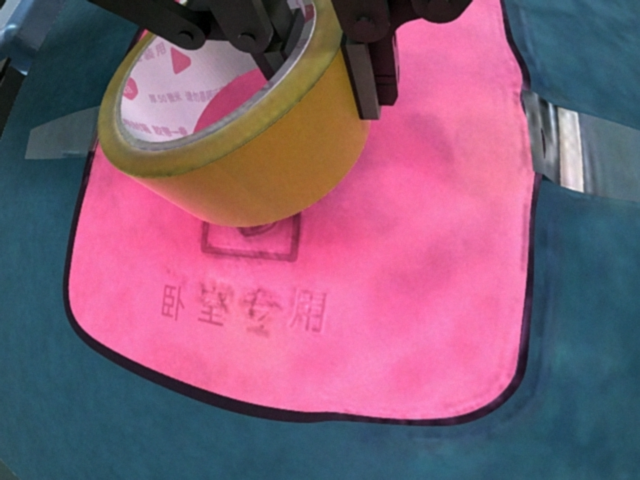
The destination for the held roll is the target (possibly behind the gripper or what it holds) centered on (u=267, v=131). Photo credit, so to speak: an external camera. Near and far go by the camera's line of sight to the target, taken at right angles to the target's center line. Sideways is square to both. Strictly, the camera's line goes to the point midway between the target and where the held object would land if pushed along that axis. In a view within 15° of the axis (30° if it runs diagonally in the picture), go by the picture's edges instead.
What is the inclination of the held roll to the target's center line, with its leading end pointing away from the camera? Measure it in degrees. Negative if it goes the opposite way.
-8.2
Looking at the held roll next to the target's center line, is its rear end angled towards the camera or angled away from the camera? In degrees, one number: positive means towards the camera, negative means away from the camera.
-8.2
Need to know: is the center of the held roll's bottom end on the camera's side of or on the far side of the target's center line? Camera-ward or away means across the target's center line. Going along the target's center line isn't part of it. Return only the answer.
camera's side
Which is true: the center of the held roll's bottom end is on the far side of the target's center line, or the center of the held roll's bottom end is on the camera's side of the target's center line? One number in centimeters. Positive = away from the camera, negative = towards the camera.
-1.35
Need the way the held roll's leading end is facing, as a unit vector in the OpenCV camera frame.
[0.27, 0.26, 0.93]
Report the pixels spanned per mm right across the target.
1.8
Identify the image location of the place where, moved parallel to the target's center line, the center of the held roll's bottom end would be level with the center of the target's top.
(276, 150)
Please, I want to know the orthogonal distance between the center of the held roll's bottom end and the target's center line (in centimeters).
1.37
